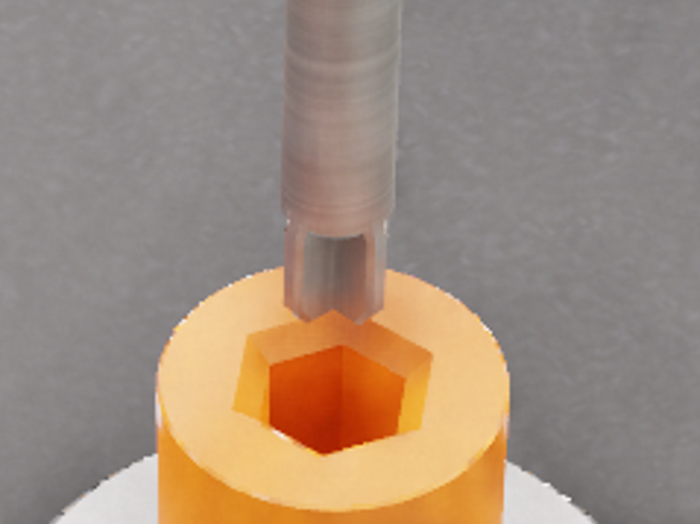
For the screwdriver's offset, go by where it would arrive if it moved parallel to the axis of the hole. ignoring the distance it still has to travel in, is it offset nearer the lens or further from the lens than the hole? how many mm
further from the lens, 7.0 mm
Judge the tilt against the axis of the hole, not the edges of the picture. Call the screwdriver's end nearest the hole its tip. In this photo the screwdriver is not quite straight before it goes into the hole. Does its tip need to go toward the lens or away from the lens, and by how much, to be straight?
Away from the lens, 6°
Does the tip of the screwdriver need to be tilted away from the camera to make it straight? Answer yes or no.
yes
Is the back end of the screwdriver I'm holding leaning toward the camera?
No.
